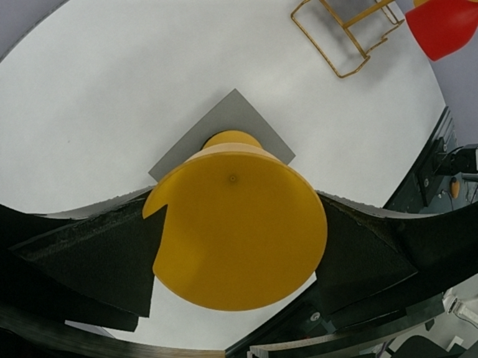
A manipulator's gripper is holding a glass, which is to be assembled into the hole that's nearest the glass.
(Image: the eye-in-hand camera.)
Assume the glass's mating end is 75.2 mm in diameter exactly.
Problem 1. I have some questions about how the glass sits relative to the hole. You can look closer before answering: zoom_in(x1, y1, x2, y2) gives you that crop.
zoom_in(160, 70, 420, 330)
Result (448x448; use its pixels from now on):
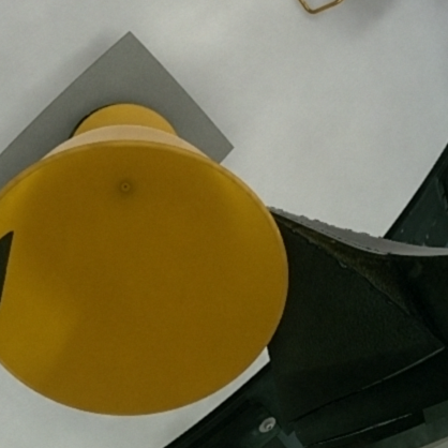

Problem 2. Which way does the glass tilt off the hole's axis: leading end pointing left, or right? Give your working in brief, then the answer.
Leading end at [125, 161]
50 mm back along its center line: [125, 182]
If it were straight, that would be at [147, 163]
The difference has a component of 21.0 px left
At about 1.84 px/mm, that's 21.0 / 1.84 = 11.4 mm
Its rear end leans asin(11.4 / 50) = 13° that way, so its leading end points right
Answer: Right

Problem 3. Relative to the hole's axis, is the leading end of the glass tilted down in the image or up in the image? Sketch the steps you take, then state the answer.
Leading end at [125, 161]
50 mm back along its center line: [125, 182]
If it were straight, that would be at [147, 163]
The difference has a component of 18.9 px down in the image
At about 1.9 px/mm, that's 18.9 / 1.9 = 9.9 mm
Its rear end leans asin(9.9 / 50) = 11° that way, so its leading end points up in the image
Answer: Up

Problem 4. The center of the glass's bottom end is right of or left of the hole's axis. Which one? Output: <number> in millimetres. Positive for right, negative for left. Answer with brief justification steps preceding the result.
Leading end at [125, 161], hole at [121, 161]
Gap along the axis ≈ 15.2 mm
Pushed straight in, it lands at [120, 161]
Its miss has a component of 1.3 px left
Scale that way ≈ 1.41 px/mm
Offset = 1.3 / 1.41 = 0.9 mm
Answer: -0.9

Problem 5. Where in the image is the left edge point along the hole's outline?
[63, 161]

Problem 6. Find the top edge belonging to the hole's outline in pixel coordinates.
[121, 103]

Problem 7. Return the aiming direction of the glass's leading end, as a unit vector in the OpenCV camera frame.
[-0.03, -0.28, 0.96]
